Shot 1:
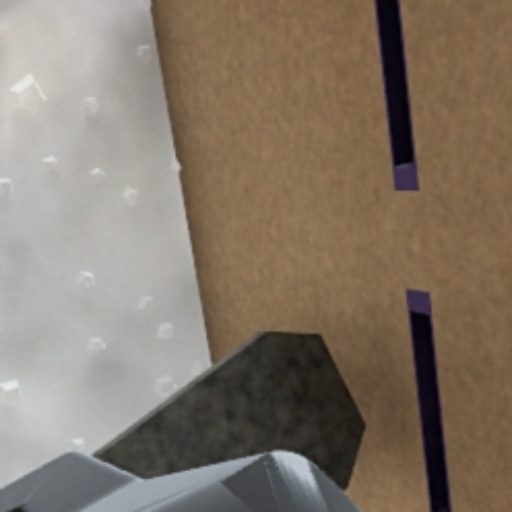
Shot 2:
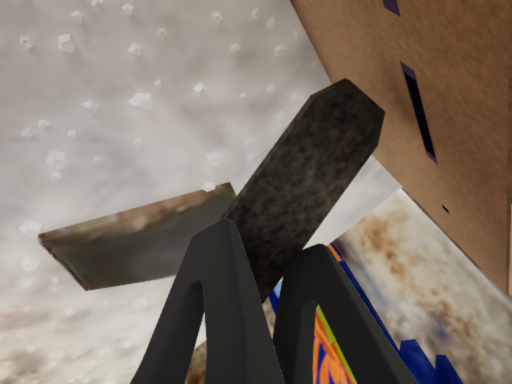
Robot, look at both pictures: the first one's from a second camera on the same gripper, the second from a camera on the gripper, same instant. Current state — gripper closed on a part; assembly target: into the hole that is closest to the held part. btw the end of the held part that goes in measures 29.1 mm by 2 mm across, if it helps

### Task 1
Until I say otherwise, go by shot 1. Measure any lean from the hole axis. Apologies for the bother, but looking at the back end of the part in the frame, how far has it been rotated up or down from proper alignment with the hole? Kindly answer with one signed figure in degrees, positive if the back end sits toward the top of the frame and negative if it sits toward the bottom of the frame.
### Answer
-18°

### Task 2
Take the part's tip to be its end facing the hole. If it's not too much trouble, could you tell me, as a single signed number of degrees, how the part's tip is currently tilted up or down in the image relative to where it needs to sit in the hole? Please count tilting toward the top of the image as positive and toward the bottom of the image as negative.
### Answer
+18°

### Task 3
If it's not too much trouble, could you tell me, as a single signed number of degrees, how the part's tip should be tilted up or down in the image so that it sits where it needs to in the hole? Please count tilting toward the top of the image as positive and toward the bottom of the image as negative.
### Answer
-18°

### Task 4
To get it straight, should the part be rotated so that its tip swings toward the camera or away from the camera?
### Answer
Toward the camera

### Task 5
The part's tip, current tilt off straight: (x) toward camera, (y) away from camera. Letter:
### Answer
y

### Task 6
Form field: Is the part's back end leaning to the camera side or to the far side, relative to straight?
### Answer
The back end leans 3° to the camera side.

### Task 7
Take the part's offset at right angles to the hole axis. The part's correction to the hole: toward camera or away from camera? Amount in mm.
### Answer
Toward camera, 9 mm.

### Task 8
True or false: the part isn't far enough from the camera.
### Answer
False

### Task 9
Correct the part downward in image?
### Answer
Yes

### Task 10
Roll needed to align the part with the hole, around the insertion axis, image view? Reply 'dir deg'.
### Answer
cw 9
